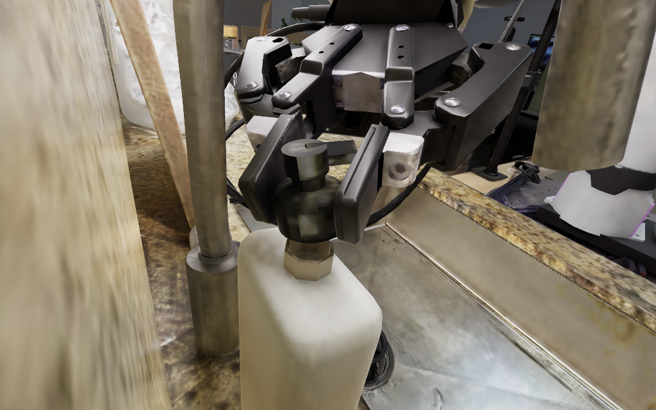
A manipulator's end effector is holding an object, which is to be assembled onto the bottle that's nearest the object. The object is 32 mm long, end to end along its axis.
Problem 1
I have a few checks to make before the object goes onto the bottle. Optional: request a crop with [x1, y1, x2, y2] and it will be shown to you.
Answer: [220, 90, 400, 270]
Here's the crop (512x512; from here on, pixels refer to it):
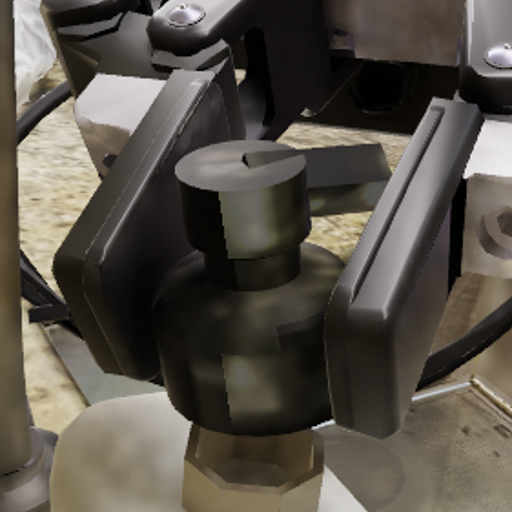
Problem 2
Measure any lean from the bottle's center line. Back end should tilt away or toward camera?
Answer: away
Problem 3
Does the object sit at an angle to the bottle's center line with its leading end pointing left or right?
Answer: right
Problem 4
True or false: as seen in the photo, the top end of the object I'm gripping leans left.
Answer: True
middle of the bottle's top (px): [256, 447]
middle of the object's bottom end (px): [266, 379]
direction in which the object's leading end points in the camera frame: [0.07, 0.81, 0.59]
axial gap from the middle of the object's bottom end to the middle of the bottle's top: 0.0111 m
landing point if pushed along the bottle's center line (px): [259, 448]
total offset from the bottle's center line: 0.0004 m
